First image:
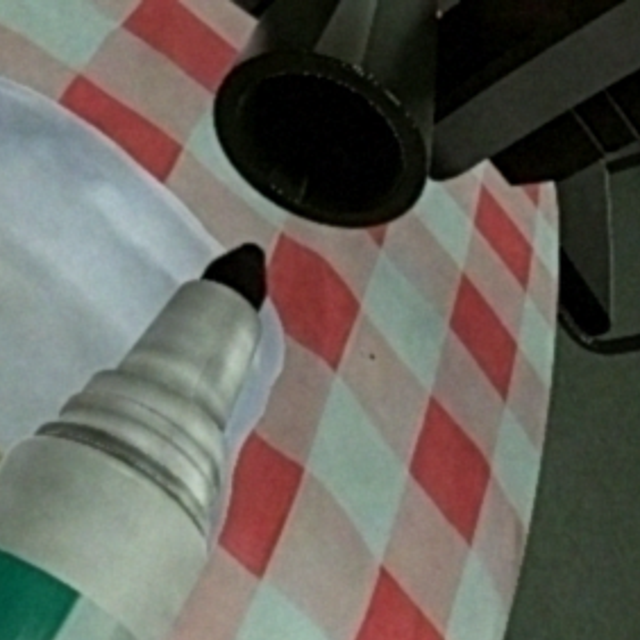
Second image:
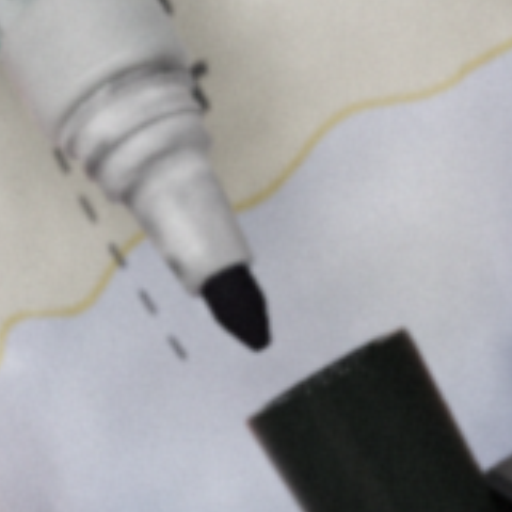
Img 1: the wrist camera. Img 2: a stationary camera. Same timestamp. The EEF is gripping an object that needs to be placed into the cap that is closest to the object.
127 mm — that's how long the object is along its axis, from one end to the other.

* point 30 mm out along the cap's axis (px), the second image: (142,62)
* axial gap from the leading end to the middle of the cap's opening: 4.4 mm
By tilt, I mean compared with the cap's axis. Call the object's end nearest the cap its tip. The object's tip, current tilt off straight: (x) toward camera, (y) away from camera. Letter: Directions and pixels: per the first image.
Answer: x
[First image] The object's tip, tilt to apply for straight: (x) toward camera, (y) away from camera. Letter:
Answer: y
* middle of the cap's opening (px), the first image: (318,146)
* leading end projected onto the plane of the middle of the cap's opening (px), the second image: (287,389)
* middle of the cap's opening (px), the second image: (323,372)
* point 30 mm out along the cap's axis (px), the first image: (214,421)
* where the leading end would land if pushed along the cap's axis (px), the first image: (267,219)
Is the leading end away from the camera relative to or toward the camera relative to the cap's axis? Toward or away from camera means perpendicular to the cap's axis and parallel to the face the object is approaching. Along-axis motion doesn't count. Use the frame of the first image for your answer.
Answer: away
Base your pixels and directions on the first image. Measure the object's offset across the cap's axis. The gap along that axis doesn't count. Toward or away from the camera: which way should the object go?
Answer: Toward the camera
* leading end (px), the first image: (255,249)
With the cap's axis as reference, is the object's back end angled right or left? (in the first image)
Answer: left
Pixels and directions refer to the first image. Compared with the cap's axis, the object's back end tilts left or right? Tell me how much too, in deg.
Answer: left, 5°
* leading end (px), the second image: (263,348)
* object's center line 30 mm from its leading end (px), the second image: (102,71)
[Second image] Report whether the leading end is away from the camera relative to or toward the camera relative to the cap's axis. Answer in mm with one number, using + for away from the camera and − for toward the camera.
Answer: 9.2
